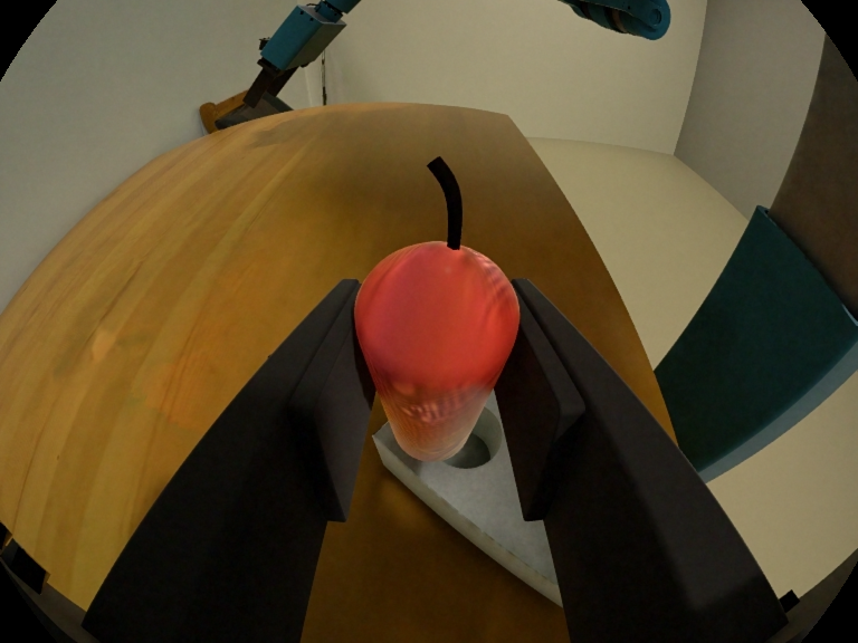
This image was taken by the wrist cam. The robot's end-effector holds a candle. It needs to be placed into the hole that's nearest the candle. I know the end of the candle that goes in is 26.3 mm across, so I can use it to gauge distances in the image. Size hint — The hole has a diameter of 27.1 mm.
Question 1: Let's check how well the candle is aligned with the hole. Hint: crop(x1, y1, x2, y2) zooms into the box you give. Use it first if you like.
crop(220, 50, 720, 550)
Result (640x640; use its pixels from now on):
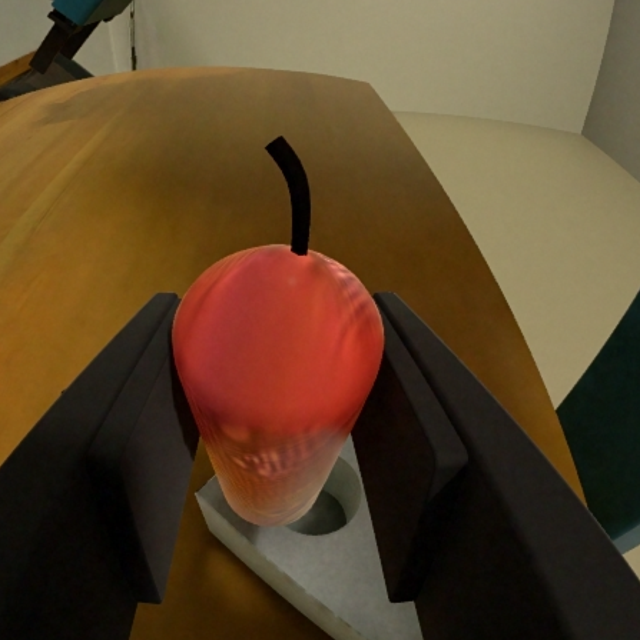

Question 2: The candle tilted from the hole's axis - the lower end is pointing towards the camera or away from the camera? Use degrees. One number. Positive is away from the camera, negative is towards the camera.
9

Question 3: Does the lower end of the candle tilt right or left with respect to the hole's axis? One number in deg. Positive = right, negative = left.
-1
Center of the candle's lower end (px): (271, 479)
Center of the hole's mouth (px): (313, 490)
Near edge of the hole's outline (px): (309, 535)
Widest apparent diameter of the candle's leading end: 98 px
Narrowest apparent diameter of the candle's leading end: 92 px
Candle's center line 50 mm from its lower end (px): (272, 398)
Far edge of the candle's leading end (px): (277, 435)
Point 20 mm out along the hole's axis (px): (320, 457)
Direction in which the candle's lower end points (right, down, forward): [0.00, 0.54, 0.84]
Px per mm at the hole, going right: 3.6
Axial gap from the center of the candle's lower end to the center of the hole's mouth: 6.1 mm
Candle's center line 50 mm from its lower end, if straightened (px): (271, 357)
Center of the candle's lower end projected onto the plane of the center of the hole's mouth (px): (271, 488)
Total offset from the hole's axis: 11.9 mm
